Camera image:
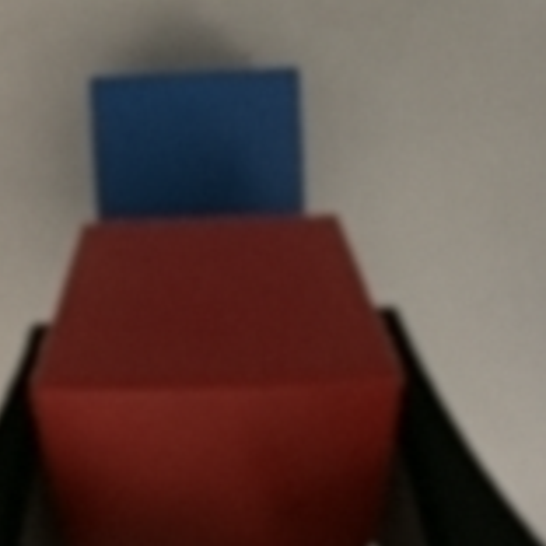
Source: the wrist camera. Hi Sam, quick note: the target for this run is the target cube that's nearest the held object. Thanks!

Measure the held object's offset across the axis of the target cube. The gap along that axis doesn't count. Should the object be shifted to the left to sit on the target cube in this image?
Yes
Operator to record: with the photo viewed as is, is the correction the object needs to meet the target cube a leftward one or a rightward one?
Leftward
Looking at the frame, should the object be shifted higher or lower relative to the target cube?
Higher
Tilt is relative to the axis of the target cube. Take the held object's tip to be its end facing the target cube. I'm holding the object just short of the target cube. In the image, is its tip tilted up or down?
Up
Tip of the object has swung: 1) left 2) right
2
